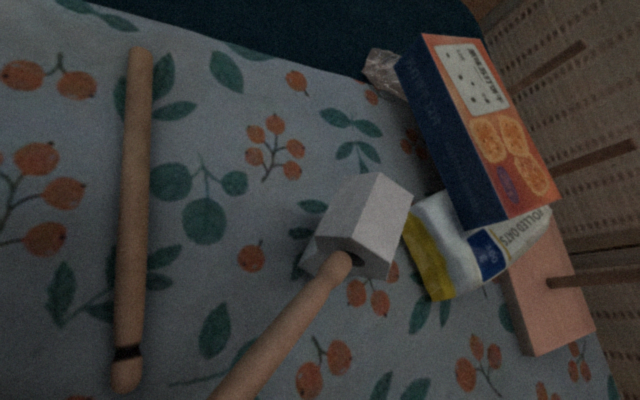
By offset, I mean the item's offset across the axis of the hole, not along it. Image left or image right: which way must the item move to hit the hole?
Image right
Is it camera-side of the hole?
Yes.
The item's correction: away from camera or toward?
Away from the camera.
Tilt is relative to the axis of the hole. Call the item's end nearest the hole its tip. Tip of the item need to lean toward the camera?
No
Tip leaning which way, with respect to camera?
Toward the camera.
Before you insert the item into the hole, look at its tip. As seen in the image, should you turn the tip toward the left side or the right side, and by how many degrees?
The left side, 14 degrees
